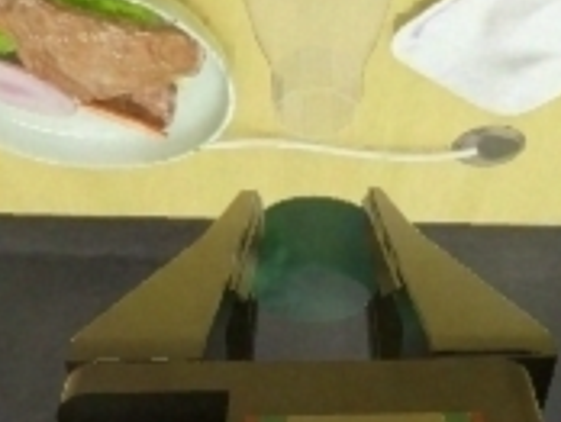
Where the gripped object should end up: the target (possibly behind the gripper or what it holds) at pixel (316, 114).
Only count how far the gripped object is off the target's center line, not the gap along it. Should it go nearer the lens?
Yes
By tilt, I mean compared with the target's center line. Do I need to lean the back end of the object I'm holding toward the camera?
No.
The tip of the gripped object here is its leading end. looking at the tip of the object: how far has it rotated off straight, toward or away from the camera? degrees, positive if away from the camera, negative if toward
+4°
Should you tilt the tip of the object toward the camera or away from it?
toward
